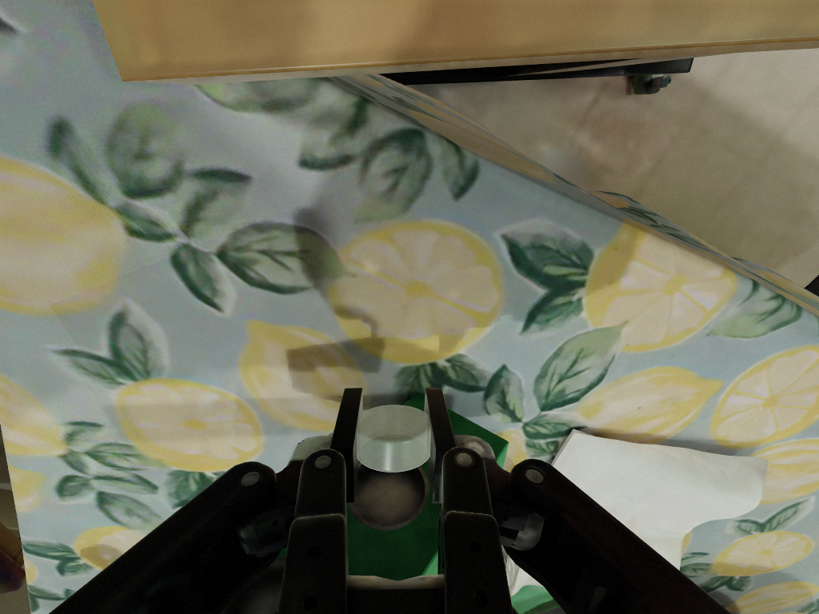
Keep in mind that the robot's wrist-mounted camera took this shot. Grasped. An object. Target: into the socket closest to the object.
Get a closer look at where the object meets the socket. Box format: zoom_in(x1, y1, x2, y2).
zoom_in(290, 350, 500, 560)
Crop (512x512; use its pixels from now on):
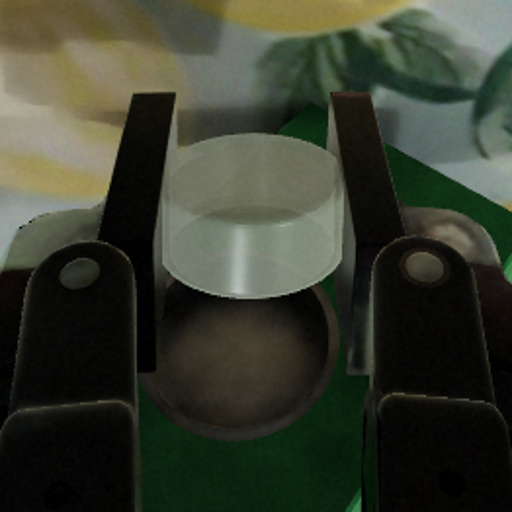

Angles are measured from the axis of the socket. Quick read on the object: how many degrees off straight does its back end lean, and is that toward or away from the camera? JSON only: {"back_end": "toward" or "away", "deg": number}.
{"back_end": "away", "deg": 22.0}

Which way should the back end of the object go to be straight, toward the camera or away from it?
Toward the camera, by 22.0°.

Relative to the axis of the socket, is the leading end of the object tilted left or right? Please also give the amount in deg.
Left, 0.9°

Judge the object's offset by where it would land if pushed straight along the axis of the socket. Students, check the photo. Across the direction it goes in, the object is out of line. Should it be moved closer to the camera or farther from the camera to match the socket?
Farther

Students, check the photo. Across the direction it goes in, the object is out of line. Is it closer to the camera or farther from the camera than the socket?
Closer
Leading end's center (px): (252, 246)
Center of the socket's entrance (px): (237, 334)
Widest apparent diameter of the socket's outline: 186 px
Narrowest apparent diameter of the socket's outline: 172 px
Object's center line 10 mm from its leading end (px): (252, 182)
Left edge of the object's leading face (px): (157, 248)
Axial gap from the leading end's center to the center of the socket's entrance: 27.6 mm
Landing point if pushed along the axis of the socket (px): (252, 357)
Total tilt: 22.0°
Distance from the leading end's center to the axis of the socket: 4.8 mm
